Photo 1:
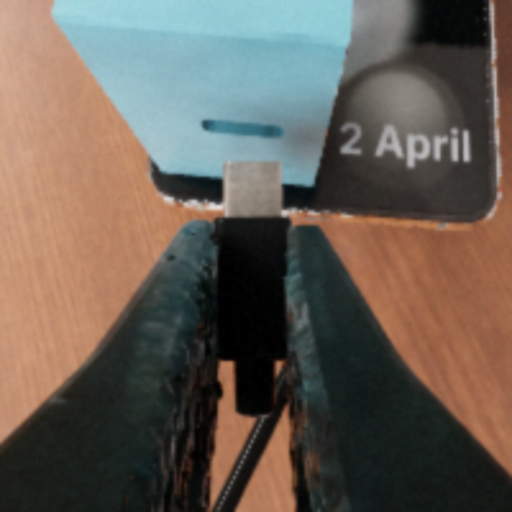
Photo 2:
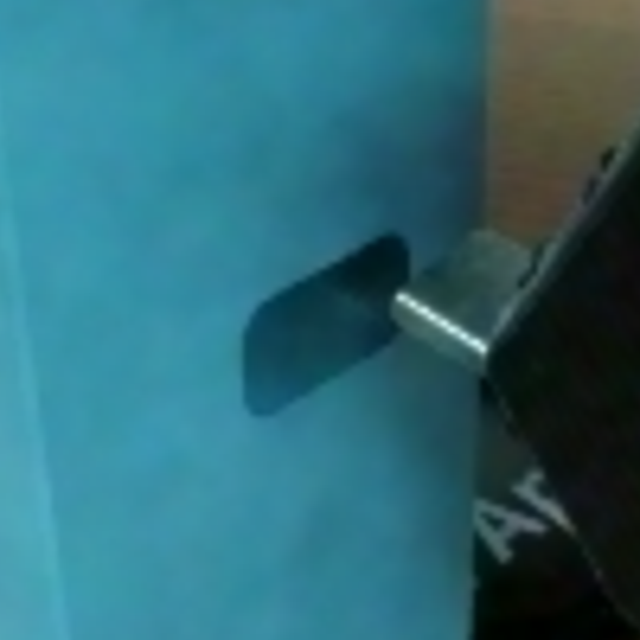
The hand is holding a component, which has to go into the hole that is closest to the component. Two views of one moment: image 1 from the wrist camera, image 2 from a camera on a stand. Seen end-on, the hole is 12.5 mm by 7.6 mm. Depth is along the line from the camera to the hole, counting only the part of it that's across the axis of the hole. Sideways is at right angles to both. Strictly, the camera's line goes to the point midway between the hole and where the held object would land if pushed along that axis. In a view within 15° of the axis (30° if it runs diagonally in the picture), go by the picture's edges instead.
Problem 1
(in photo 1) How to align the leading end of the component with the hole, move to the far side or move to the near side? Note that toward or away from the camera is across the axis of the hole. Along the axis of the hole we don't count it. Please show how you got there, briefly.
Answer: Photo 1: leading end at x=252, y=161, hole at x=242, y=129
Photo 2: leading end at x=438, y=272, hole at x=329, y=324
Let g be the gap along the axis, d the offset away from photo 1's camera, and s the offset to the right in photo 1
s ≈ 1.9 mm
In photo 1 it looks 4.4 mm out along the axis: 0.97 g + 0.25 d = 4.4
In photo 2 it looks -5.2 mm across the axis (down is positive): 0.72 d - 0.69 s = -5.2
Solving: g = 5.9 mm, d = -5.4 mm
=> far side
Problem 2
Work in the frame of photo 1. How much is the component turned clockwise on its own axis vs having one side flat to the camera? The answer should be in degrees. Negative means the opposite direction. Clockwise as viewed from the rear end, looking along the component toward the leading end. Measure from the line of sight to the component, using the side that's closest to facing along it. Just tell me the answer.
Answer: -3
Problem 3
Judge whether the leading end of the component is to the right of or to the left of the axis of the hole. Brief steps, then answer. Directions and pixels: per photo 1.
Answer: Leading end at x=252, y=161, hole at x=242, y=129
Gap along the axis ≈ 5.9 mm
Pushed straight in, it lands at x=256, y=121
Its miss has a component of 12.9 px right
Scale that way ≈ 6.75 px/mm
Offset = 12.9 / 6.75 = 1.9 mm
=> right
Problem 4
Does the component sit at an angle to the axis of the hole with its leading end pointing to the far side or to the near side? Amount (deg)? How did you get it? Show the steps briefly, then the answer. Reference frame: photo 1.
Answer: If it were straight, the component would be seen about 78° from end-on
It's seen about 85° from end-on
Its rear end leans 85 - 78 = 7° to the far side, so its leading end points to the near side
=> near side, 7°
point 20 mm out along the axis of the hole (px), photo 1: x=227, y=268
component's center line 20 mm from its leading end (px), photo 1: x=254, y=315
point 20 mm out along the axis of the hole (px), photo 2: x=632, y=514
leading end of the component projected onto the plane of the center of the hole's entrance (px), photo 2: x=357, y=227
